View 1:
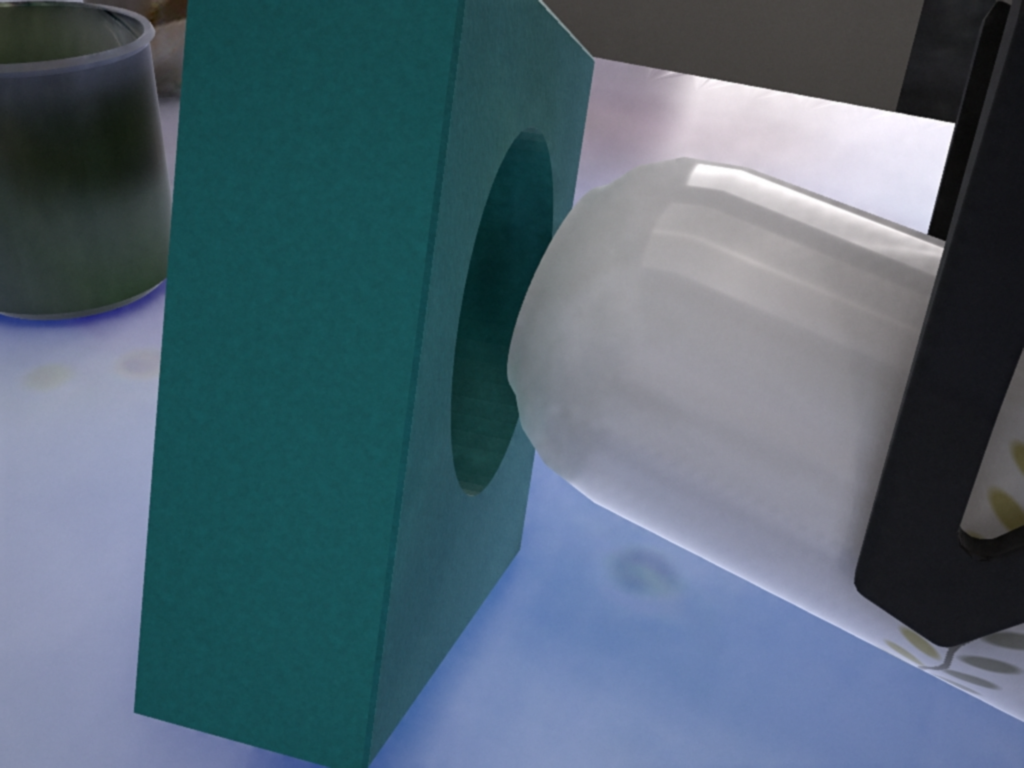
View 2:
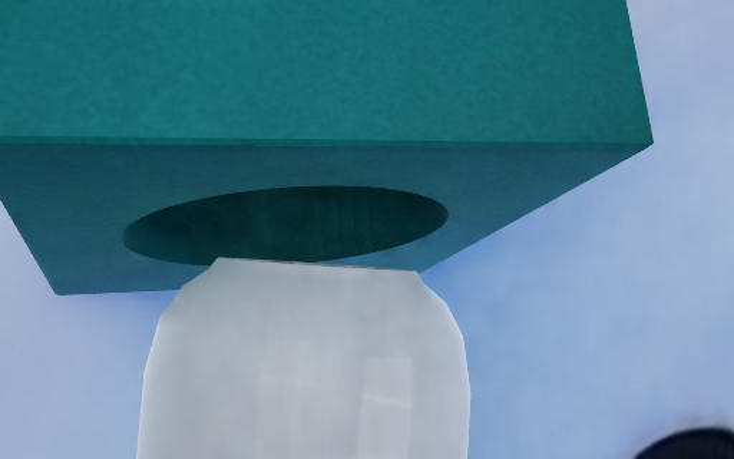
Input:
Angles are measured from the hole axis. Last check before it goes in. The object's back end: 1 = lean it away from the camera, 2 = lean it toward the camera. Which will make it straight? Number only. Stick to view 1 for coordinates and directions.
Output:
1

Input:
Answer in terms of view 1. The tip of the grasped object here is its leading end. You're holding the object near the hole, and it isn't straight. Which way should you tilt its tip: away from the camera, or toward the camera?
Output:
toward

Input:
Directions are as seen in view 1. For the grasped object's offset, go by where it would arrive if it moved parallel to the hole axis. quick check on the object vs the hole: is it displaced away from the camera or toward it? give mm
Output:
away from the camera, 3 mm

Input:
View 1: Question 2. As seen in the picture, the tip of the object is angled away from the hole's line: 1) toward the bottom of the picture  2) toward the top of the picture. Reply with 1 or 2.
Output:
2

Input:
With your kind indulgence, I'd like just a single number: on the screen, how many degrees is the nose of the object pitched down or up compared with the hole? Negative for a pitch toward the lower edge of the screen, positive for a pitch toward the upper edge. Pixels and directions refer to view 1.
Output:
+14.0°

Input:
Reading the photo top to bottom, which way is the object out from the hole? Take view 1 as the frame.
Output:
Toward the top

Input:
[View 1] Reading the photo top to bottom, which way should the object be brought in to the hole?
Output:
Toward the bottom

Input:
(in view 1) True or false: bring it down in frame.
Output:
True
